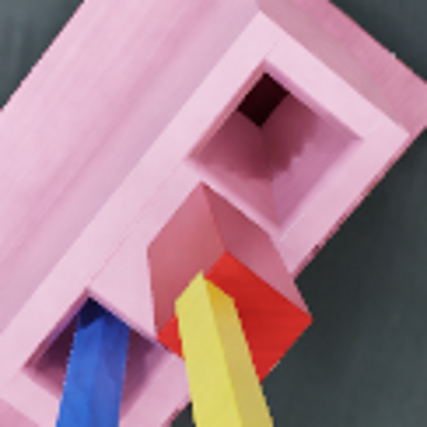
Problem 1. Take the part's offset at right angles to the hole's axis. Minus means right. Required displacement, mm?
-11.5 mm
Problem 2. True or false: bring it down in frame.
False
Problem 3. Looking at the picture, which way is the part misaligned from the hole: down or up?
Down
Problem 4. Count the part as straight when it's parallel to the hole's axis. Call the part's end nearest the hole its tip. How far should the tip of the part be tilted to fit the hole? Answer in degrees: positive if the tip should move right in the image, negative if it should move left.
+3°
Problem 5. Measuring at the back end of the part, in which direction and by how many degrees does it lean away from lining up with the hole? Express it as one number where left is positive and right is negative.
-3°
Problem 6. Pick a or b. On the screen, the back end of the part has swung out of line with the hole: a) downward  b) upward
b
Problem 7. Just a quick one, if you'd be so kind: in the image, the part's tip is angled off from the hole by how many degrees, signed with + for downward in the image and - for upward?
+4°
